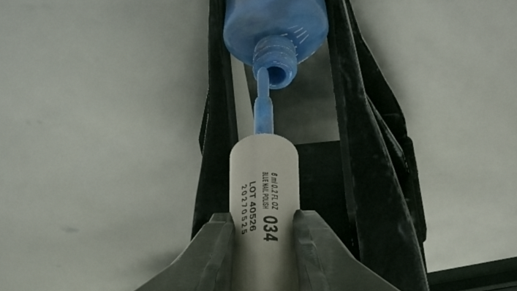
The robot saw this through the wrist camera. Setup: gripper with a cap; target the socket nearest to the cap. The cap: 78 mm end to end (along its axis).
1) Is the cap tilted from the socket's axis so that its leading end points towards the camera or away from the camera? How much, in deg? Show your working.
Leading end at (263, 68)
50 mm back along its center line: (264, 207)
If it were straight, that would be at (260, 211)
The difference has a component of 4.2 px towards the camera
At about 2.64 px/mm, that's 4.2 / 2.64 = 1.6 mm
Its rear end leans asin(1.6 / 50) = 2° that way, so its leading end points away from the camera
So: 2° away

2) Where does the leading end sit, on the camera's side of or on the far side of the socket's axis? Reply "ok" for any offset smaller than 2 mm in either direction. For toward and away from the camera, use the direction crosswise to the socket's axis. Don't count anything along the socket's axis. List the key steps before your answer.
Leading end at (263, 68), socket at (274, 75)
Gap along the axis ≈ 1.1 mm
Pushed straight in, it lands at (263, 66)
Its miss has a component of 9.1 px towards the camera
Scale that way ≈ 2.76 px/mm
Offset = 9.1 / 2.76 = 3.3 mm
So: camera's side

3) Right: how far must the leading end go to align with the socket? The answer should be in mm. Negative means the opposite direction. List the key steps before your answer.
Leading end at (263, 68), socket at (274, 75)
Gap along the axis ≈ 1.1 mm
Pushed straight in, it lands at (263, 66)
Its miss has a component of 11.7 px left
Scale that way ≈ 3.55 px/mm
Offset = 11.7 / 3.55 = 3.3 mm
So: 3.3

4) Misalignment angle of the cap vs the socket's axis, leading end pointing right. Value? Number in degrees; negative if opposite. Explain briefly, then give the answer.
Leading end at (263, 68)
50 mm back along its center line: (264, 207)
If it were straight, that would be at (260, 211)
The difference has a component of 4.1 px right
At about 4.34 px/mm, that's 4.1 / 4.34 = 0.9 mm
Its rear end leans asin(0.9 / 50) = 1° that way, so its leading end points left
So: -1

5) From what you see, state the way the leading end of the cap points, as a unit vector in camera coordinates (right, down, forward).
[0.00, -0.77, 0.63]
